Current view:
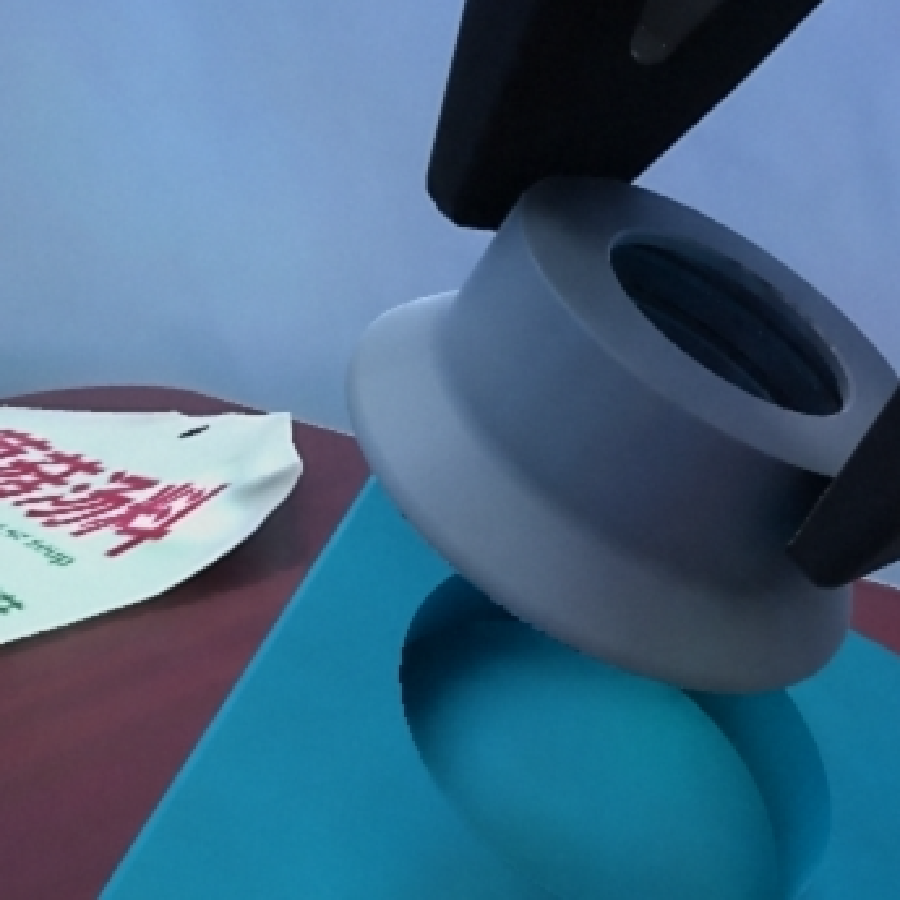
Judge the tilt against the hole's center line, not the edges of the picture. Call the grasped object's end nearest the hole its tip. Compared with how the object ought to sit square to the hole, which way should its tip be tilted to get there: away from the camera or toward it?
Away from the camera

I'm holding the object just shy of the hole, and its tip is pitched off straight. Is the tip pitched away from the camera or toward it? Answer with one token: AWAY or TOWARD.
TOWARD

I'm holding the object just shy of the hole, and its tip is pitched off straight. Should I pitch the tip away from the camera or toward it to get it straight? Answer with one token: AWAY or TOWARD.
AWAY

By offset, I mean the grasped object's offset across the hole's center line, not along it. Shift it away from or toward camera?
Away

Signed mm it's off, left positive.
11.8 mm

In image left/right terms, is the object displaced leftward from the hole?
Yes

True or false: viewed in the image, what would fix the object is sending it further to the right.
True
